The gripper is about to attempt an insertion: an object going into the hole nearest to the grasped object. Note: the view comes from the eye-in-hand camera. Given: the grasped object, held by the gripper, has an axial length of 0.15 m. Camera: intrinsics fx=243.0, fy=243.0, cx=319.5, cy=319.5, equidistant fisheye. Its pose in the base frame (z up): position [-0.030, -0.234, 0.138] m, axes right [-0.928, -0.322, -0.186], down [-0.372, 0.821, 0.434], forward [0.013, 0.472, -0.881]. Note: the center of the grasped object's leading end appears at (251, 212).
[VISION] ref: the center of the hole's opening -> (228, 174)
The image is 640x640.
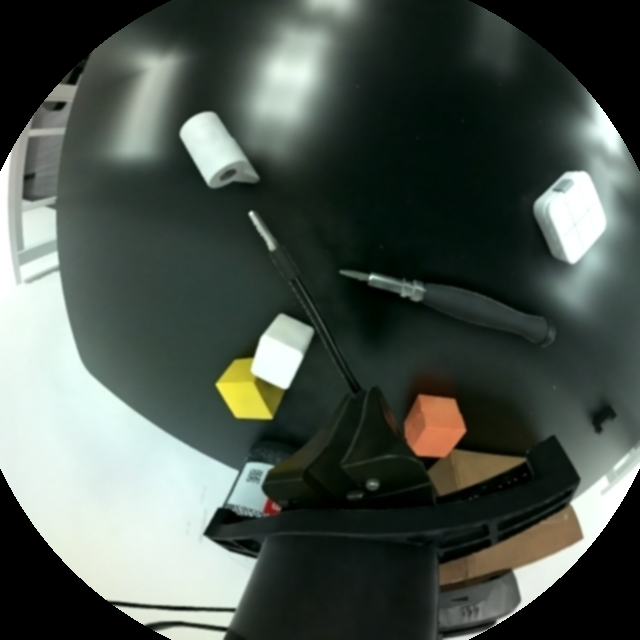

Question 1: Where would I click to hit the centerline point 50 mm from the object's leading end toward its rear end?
(309, 305)
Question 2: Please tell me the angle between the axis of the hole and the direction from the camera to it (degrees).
66.7 degrees
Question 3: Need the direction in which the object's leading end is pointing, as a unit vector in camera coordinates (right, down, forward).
[-0.50, -0.81, -0.30]
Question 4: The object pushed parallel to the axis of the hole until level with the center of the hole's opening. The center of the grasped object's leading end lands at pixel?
(227, 173)
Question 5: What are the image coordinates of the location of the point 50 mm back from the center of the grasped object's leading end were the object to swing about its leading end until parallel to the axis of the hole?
(308, 305)
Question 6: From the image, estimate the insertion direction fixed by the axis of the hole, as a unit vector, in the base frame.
[0.76, -0.65, 0.00]
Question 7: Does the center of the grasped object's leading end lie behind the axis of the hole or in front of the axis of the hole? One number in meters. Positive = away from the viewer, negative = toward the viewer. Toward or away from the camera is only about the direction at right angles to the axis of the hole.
-0.0018
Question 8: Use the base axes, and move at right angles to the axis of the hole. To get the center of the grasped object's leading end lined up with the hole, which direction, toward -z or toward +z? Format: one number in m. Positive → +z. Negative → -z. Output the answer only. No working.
-0.0016
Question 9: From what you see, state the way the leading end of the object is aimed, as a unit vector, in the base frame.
[0.76, -0.65, 0.00]
